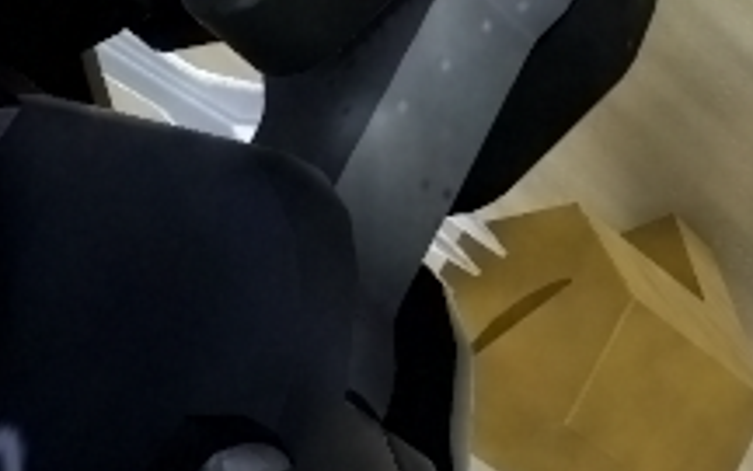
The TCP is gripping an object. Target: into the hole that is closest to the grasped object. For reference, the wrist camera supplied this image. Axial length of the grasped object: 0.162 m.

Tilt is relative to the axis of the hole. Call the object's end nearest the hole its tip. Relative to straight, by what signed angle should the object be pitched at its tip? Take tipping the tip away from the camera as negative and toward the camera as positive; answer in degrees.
+4°
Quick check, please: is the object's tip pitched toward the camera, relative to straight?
No
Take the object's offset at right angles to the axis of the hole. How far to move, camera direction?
8 mm toward the camera.
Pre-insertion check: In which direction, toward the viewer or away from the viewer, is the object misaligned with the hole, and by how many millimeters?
Away from the viewer, 8 mm
